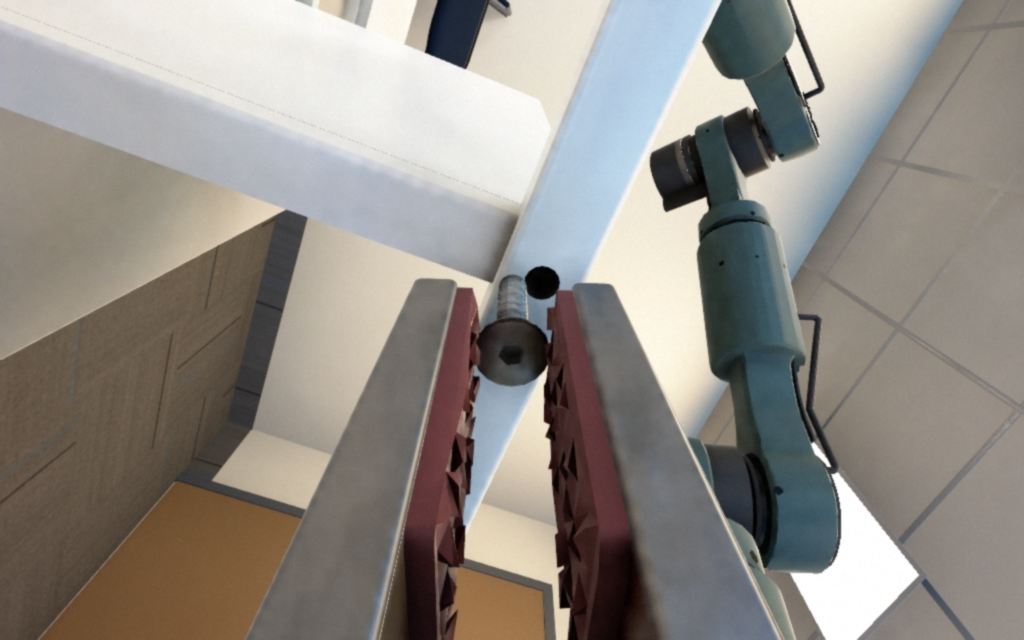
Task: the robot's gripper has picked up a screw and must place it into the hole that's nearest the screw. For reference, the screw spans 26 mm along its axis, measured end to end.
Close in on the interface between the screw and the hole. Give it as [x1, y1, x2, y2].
[420, 230, 600, 410]
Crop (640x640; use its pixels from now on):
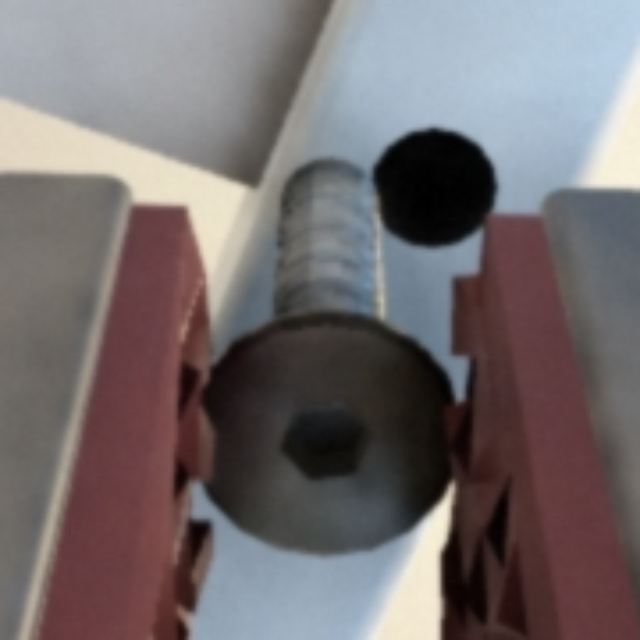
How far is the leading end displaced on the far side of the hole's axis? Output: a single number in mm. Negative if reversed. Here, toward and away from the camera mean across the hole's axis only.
-0.2
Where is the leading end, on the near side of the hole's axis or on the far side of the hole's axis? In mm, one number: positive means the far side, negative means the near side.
-0.2
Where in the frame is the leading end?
(329, 199)
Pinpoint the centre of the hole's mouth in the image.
(433, 189)
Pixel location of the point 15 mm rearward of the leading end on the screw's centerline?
(327, 323)
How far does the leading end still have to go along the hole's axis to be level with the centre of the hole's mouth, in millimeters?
1.9 mm
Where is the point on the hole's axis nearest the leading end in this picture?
(434, 202)
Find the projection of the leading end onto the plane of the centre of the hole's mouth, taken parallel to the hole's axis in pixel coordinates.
(330, 185)
